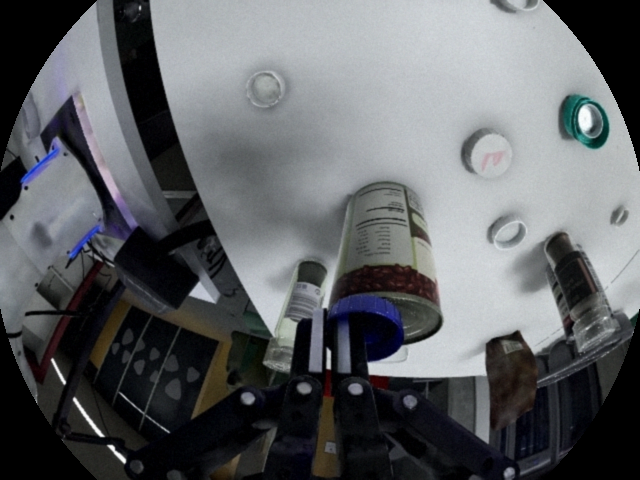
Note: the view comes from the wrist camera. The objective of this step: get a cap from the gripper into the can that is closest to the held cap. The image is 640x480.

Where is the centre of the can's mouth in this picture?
[383, 327]
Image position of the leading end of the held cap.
[364, 322]
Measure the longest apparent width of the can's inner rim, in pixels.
116
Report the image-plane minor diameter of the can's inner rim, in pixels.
48
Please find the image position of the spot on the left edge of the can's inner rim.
[325, 323]
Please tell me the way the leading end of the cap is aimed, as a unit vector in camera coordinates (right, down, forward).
[0.22, -0.43, 0.87]
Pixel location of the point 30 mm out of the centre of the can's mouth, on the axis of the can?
[379, 374]
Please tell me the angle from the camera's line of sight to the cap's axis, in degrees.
46
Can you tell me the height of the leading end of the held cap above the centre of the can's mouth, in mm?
8.3
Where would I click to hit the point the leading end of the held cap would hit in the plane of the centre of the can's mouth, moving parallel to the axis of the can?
[365, 308]
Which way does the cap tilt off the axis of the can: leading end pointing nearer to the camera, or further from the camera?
further
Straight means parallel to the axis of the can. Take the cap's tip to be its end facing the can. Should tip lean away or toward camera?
toward
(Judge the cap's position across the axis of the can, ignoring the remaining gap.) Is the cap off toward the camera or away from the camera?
toward the camera
